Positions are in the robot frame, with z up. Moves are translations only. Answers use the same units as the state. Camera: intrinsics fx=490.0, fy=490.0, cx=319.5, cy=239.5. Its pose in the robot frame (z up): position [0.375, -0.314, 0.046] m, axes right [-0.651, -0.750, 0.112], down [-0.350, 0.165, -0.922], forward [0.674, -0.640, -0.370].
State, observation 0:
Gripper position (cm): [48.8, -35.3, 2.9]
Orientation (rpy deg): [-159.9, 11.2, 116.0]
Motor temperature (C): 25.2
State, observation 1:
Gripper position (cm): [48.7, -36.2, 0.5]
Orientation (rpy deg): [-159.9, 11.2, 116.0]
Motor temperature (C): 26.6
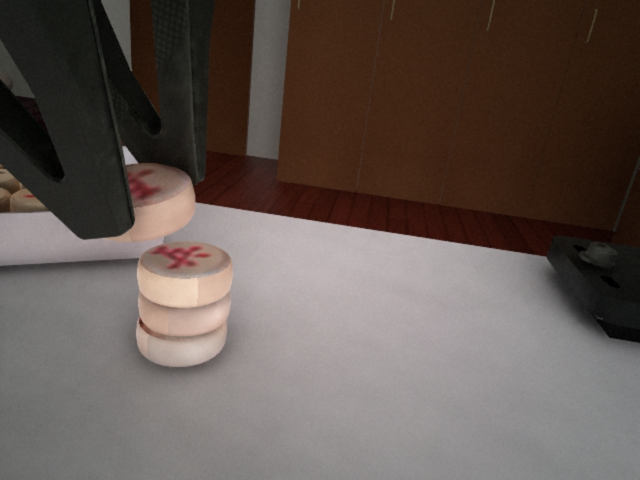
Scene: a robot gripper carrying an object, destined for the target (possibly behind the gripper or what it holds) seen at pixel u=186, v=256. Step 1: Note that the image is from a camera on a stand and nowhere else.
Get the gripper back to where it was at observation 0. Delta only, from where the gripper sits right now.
[0.1, 0.9, 2.4]
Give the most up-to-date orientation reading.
[-159.9, 11.2, 116.0]
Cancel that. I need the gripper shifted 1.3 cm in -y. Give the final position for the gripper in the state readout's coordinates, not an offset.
[48.7, -37.5, 0.5]
